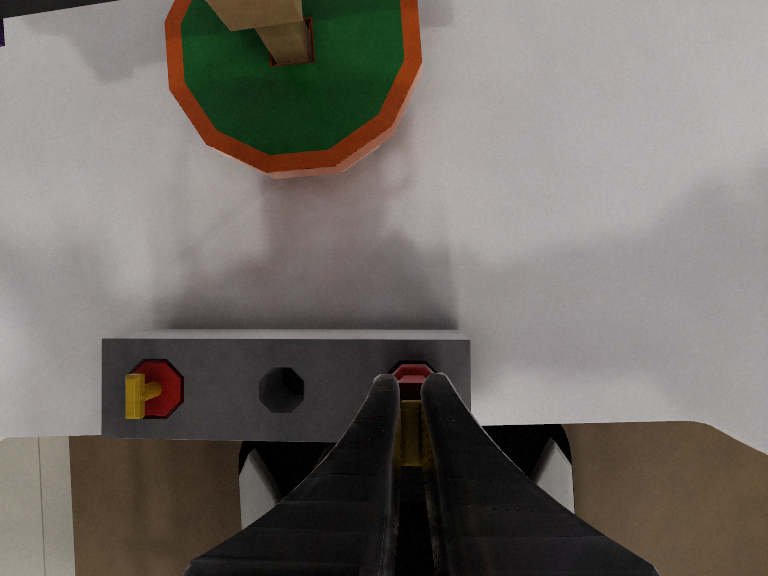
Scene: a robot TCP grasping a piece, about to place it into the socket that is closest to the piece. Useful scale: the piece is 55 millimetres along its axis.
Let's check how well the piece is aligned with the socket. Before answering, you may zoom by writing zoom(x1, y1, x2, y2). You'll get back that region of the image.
zoom(320, 330, 480, 490)
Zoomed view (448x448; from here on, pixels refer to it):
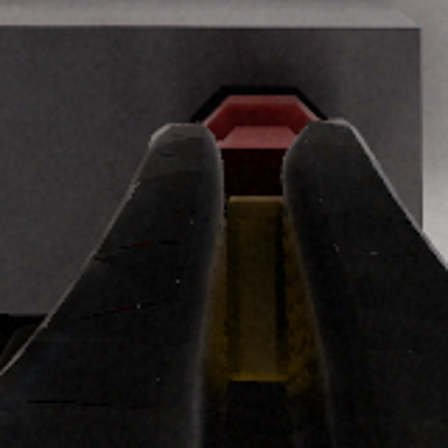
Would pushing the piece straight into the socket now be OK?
Yes. It's lined up and straight, so slide it straight in.
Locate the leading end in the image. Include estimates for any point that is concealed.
[263, 173]
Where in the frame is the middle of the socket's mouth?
[258, 172]
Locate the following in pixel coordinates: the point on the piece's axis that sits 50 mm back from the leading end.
[258, 281]
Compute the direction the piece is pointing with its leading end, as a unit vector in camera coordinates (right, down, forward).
[0.07, 0.04, 1.00]
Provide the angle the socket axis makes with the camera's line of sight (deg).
12 degrees
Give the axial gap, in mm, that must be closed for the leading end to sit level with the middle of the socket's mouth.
Can't tell exactly from nearly end-on: roughly 0 to 8 mm. A side view would settle it.
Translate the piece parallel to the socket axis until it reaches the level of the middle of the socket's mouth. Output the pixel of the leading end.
[263, 168]
